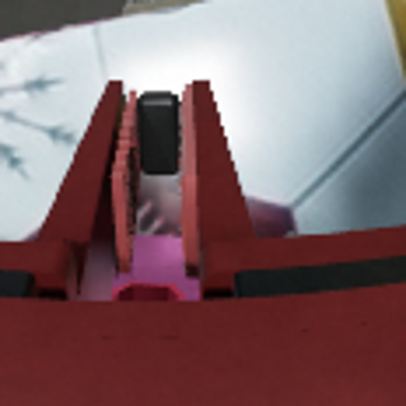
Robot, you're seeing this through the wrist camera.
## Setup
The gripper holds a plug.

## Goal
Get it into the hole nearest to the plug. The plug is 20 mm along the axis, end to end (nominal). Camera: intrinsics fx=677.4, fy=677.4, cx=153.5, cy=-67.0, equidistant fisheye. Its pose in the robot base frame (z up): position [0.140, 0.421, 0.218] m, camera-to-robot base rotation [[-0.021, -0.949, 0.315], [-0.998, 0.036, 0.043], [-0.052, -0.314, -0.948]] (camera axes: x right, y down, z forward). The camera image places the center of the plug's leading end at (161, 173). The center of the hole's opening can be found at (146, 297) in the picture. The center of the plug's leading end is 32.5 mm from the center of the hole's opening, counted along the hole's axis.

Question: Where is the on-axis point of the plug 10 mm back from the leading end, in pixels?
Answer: (159, 133)

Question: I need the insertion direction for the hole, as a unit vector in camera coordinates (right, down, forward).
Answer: [0.04, 0.99, 0.10]

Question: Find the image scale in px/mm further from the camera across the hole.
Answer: 2.4

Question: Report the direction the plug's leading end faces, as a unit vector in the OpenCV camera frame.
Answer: [0.04, 0.99, 0.11]

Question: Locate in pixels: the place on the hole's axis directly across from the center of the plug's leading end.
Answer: (140, 180)

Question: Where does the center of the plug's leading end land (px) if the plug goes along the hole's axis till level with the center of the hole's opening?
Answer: (166, 288)

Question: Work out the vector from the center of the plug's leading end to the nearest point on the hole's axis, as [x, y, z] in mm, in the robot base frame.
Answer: [-1.5, 4.6, 3.3]

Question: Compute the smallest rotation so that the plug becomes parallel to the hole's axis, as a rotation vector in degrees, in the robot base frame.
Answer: [0, 1, 0]

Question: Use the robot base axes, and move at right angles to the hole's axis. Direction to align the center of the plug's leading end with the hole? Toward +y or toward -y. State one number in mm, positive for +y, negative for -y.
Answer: +4.6

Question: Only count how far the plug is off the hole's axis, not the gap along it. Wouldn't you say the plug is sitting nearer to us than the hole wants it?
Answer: No
